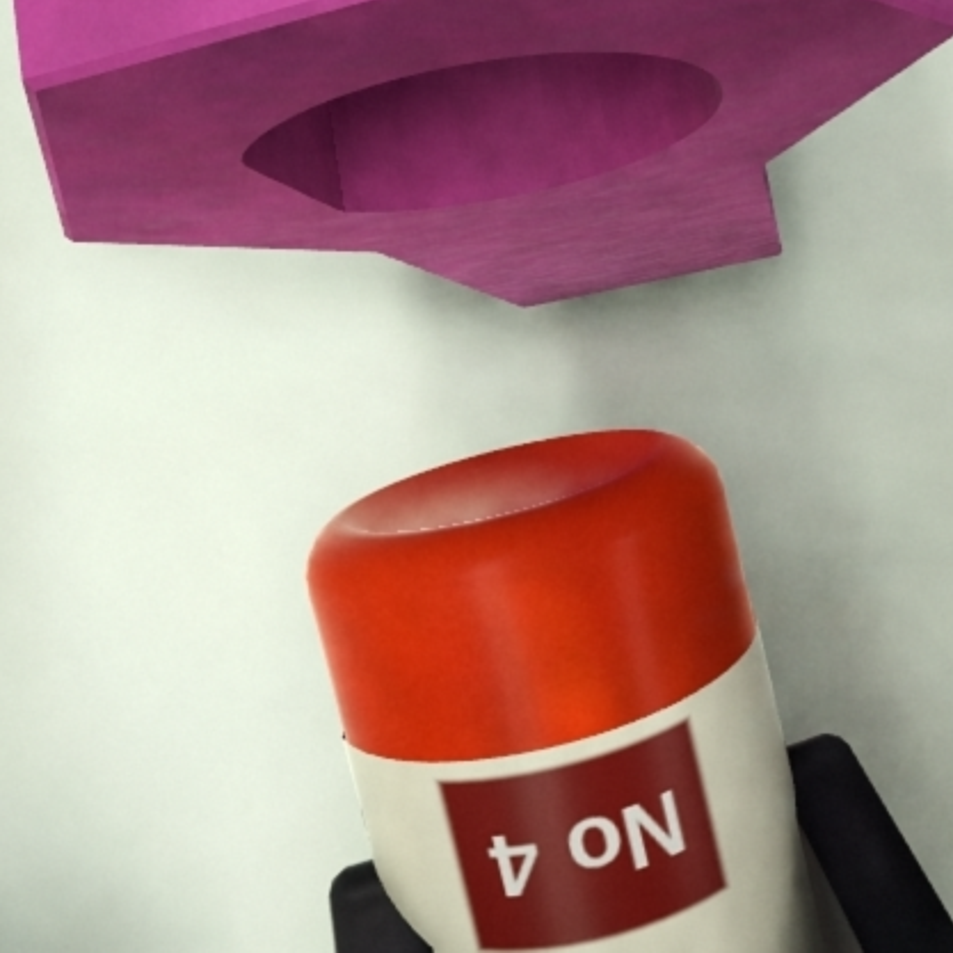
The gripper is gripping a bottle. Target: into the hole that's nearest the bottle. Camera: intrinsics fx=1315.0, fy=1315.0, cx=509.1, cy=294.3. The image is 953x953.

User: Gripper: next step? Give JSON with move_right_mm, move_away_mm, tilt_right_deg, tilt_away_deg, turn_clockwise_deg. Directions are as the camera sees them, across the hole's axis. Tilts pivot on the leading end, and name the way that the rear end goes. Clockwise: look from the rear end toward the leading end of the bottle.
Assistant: {"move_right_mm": 2.8, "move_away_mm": -3.3, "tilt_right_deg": -5, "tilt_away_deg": -13, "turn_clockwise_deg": 0}
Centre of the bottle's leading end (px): (500, 477)
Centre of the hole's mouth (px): (481, 144)
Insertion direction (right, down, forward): [-0.16, -0.97, 0.17]
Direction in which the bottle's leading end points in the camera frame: [-0.24, -0.97, -0.06]
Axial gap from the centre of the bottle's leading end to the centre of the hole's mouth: 25 mm
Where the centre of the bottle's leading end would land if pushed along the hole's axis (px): (448, 161)
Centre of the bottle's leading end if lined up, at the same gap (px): (536, 469)
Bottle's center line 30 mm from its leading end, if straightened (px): (567, 887)
